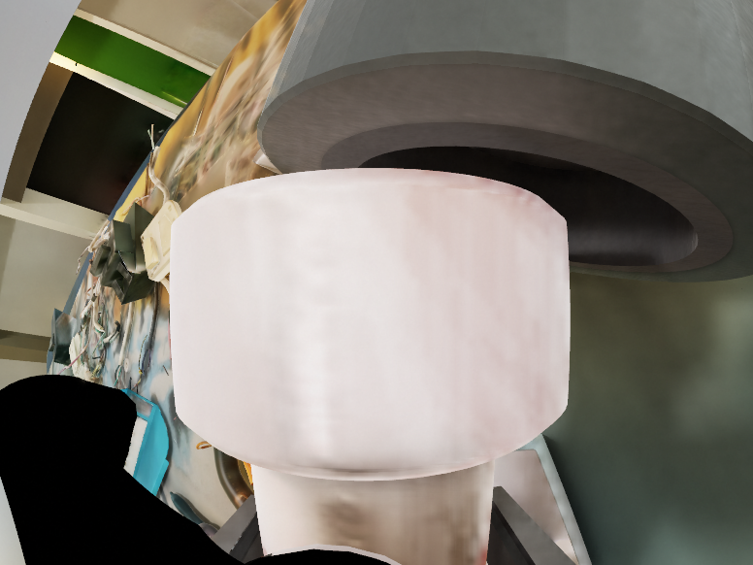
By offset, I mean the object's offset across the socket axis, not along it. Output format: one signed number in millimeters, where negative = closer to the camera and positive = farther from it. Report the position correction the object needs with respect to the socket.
8.4

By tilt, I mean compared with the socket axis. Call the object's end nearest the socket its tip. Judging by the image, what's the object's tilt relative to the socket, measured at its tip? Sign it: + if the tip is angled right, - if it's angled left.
-14°

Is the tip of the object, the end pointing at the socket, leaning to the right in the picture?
No

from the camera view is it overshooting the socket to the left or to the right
to the left

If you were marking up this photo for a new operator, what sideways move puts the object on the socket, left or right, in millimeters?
Right, 30.6 mm

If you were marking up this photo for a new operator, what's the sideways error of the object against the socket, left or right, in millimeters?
Left, 30.6 mm
